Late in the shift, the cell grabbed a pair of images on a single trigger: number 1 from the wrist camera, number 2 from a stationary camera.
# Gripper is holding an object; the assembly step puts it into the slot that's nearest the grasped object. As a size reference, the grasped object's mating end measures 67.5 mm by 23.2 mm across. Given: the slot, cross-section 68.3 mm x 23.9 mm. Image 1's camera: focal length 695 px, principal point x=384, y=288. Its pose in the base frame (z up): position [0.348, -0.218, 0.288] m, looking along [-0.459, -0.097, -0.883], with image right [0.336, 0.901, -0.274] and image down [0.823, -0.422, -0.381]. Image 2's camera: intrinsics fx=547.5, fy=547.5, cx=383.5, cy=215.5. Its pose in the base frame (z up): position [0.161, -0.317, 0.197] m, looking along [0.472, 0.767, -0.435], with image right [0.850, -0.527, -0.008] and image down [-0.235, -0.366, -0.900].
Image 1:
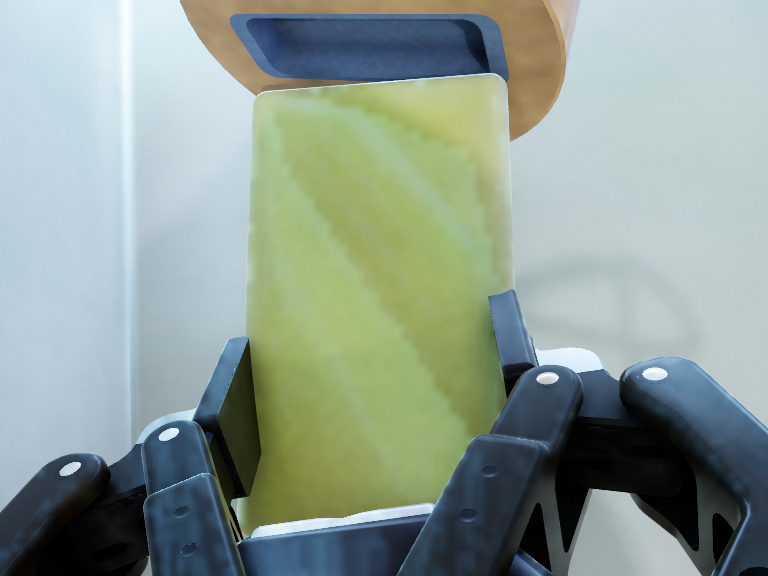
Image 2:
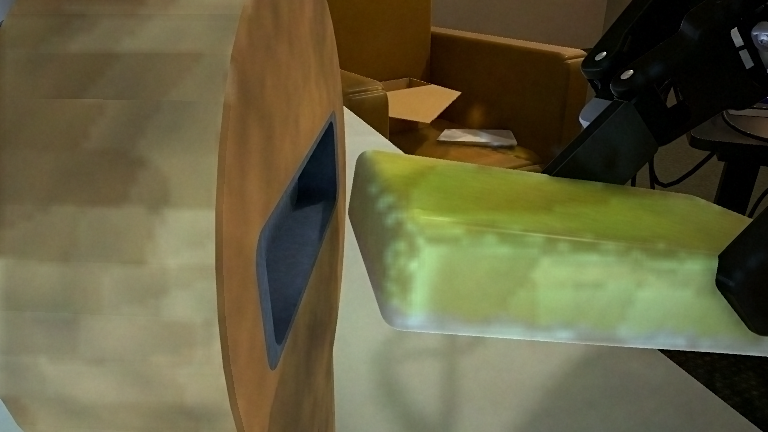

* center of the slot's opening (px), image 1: x=365, y=50
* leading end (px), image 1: x=381, y=96
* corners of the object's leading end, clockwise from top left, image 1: x=254, y=87, x=502, y=67, x=501, y=104, x=277, y=121
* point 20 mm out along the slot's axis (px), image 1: x=345, y=110
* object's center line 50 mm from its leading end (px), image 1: x=381, y=275
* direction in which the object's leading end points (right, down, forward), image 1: [0.00, -0.98, 0.20]
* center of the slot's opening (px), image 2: x=310, y=212
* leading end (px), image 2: x=365, y=220
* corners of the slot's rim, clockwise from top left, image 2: x=333, y=116, x=337, y=197, x=277, y=356, x=262, y=239
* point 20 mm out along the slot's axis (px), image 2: x=400, y=214
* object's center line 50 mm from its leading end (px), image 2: x=556, y=241
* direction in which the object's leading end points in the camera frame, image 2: [-0.97, -0.11, -0.21]
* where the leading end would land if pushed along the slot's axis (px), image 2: x=317, y=218
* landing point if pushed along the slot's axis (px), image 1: x=392, y=62
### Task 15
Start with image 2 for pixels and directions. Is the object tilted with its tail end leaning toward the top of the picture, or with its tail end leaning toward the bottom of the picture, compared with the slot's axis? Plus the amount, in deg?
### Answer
down, 5°
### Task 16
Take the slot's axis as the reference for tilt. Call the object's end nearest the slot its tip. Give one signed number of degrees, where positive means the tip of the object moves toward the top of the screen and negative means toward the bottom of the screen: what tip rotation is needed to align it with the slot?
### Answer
-5
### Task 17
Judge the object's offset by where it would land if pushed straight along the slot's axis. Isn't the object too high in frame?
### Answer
No
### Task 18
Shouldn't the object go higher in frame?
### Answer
Yes
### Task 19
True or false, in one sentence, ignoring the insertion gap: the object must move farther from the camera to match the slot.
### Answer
False, it must not move farther from the camera.
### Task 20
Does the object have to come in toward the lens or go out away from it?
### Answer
in
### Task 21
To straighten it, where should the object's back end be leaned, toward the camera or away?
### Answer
It should be leaned toward the camera.
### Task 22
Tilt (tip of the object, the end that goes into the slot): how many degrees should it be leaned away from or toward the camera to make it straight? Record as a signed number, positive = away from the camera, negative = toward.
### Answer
17°
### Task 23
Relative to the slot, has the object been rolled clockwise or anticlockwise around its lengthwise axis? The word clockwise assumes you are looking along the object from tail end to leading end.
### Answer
clockwise
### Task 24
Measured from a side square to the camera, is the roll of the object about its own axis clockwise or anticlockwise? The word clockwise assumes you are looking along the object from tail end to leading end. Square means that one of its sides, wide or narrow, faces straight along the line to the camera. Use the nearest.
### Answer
anticlockwise
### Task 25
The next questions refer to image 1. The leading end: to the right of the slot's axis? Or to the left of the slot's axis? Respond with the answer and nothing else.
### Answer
right
